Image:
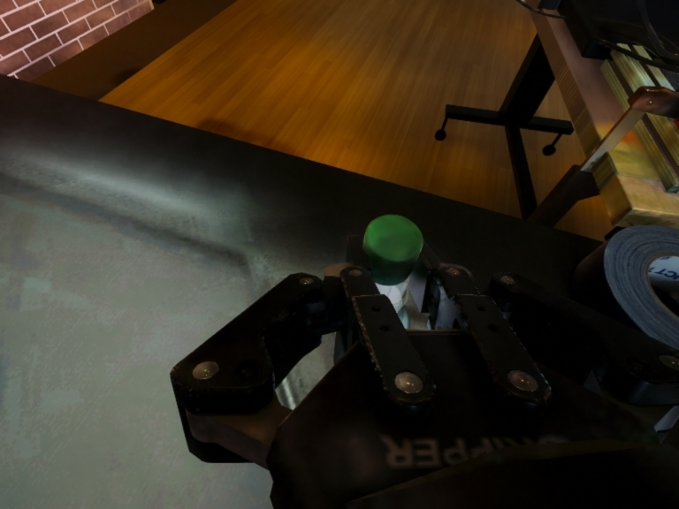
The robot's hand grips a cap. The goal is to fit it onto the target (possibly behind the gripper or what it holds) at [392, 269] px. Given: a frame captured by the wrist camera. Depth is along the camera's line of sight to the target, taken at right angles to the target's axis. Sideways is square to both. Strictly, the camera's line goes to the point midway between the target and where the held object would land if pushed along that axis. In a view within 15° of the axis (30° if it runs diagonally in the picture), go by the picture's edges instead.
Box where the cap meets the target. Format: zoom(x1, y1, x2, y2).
zoom(330, 180, 440, 290)
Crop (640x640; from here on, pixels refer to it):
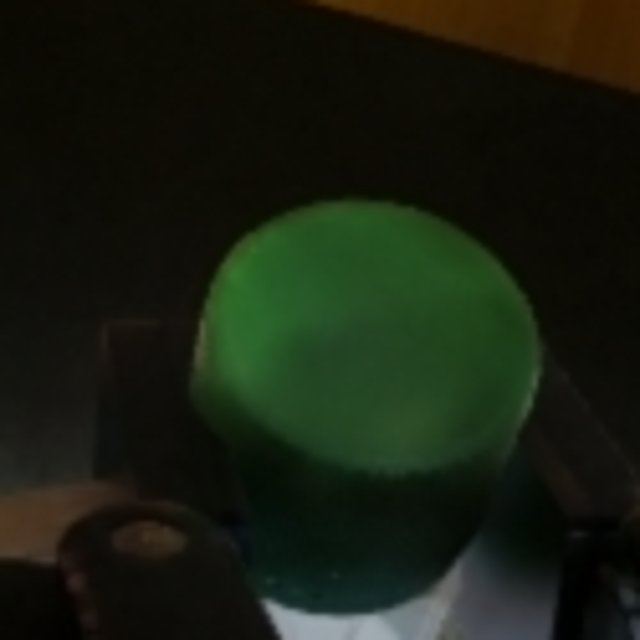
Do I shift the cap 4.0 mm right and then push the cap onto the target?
Yes. It's already straight, so go ahead.
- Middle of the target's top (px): (365, 519)
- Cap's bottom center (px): (325, 484)
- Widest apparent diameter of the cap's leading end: 301 px
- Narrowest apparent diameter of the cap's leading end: 253 px
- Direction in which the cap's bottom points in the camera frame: [-0.04, 0.53, 0.85]
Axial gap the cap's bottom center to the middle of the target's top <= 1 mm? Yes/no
No
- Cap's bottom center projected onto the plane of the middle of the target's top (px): (319, 503)
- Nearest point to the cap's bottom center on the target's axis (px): (372, 499)
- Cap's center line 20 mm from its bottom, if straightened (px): (371, 342)
